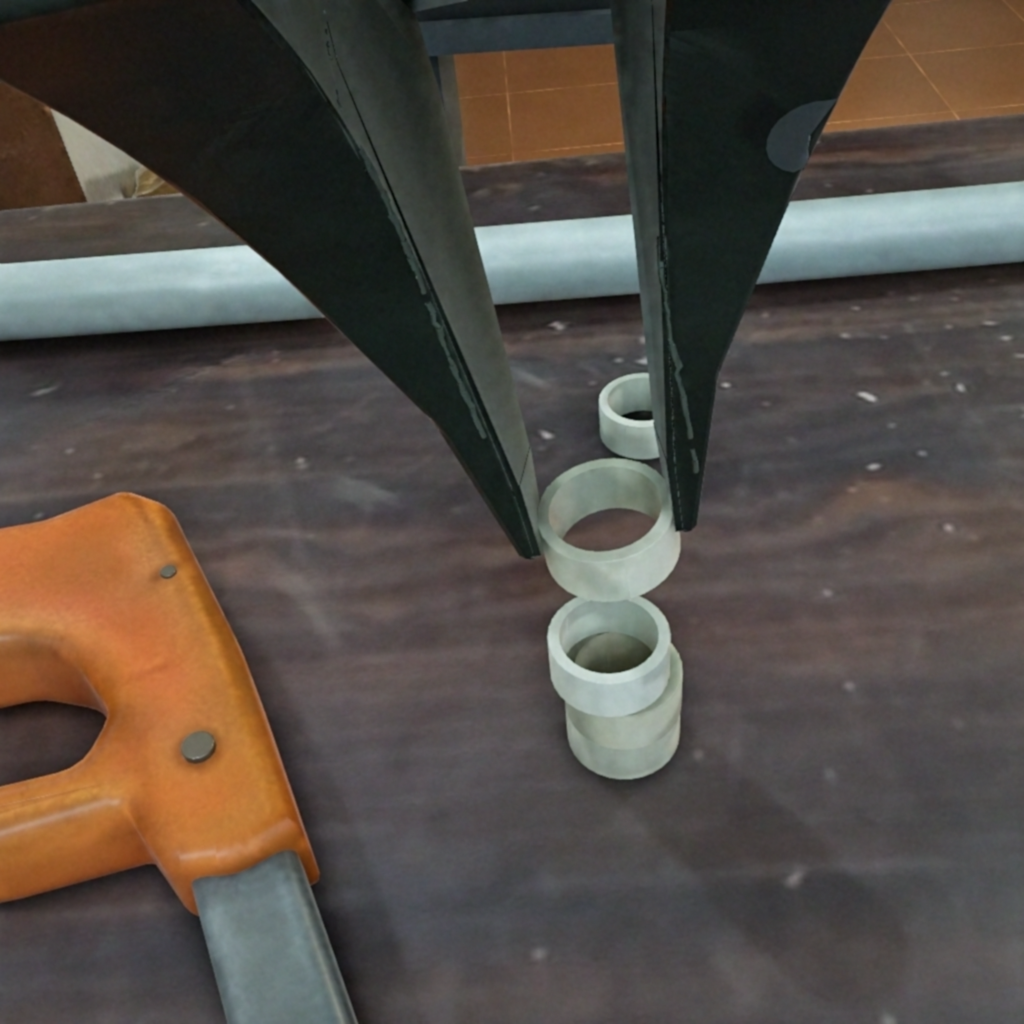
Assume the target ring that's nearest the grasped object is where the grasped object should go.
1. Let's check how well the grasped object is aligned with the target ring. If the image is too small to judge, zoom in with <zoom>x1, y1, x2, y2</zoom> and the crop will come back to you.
<zoom>430, 440, 790, 800</zoom>
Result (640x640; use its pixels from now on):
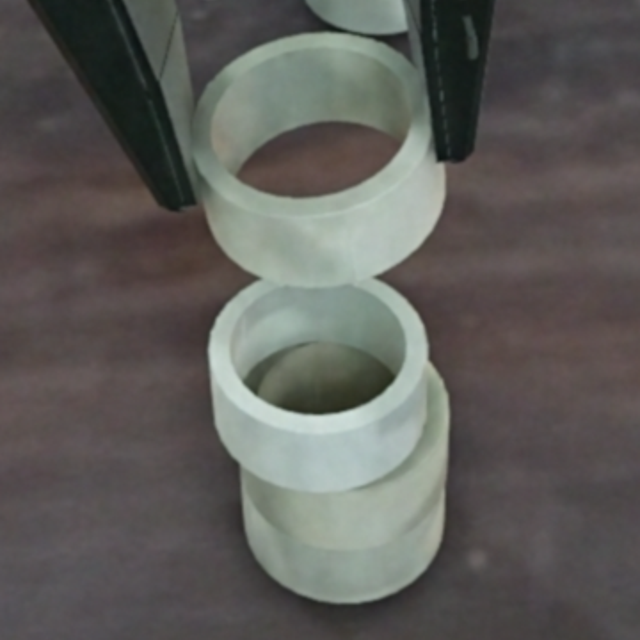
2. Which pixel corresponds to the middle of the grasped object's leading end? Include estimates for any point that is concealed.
(324,193)
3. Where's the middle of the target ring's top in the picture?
(317,345)
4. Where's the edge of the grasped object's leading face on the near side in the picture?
(329,289)
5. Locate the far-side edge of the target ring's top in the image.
(315,264)
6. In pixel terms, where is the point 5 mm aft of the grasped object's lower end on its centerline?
(317,156)
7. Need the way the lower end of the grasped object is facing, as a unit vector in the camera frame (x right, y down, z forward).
[0.19, 0.66, 0.73]
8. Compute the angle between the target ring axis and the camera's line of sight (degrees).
40.2
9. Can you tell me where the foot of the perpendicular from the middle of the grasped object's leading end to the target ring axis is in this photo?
(311,180)
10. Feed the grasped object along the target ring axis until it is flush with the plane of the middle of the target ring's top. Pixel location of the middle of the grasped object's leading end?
(329,358)
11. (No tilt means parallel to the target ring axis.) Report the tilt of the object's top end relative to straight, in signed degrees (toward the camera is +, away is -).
+4.6°
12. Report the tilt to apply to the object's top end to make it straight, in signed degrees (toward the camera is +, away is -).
-4.6°
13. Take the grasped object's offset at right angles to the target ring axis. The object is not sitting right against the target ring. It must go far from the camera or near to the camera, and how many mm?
Far from the camera, by 2 mm.
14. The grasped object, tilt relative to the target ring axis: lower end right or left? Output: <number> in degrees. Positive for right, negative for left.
6.0
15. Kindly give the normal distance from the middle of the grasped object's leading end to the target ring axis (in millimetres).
2
